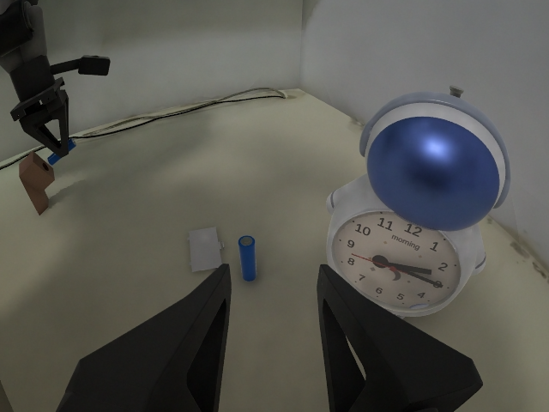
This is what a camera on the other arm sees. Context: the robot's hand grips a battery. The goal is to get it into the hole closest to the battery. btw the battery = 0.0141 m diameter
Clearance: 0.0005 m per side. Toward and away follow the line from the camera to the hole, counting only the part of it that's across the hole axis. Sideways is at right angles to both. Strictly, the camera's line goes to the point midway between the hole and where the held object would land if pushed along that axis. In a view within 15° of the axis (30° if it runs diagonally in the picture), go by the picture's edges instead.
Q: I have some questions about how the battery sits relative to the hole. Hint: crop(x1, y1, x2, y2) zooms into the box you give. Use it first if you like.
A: crop(20, 110, 120, 210)
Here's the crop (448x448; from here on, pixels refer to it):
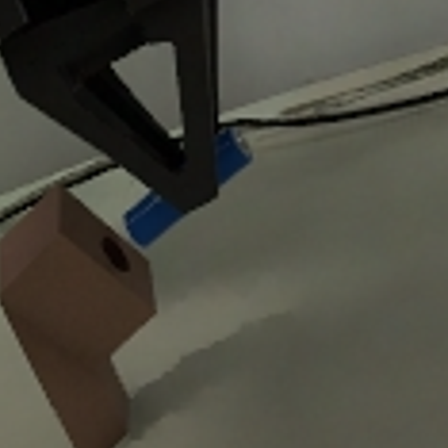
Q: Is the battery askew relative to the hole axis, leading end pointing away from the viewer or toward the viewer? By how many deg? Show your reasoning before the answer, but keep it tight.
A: If it were straight, the battery would be seen about 69° from end-on
It's seen about 69° from end-on
Its rear end leans 69 - 69 = 0°
=> 0°
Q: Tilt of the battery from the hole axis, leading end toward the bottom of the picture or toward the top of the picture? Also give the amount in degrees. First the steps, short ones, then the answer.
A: Leading end at (134, 232)
50 mm back along its center line: (243, 142)
If it were straight, that would be at (241, 138)
The difference has a component of 4.6 px toward the bottom of the picture
At about 2.93 px/mm, that's 4.6 / 2.93 = 1.6 mm
Its rear end leans asin(1.6 / 50) = 2° that way, so its leading end points toward the top of the picture
=> Up, 2°
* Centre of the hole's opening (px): (115, 254)
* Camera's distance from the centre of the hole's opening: 45.7 cm
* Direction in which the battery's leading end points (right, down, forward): [-0.80, 0.55, -0.22]
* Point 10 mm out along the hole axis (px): (135, 235)
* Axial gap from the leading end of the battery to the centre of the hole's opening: 12.5 mm
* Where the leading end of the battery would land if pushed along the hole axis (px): (110, 255)
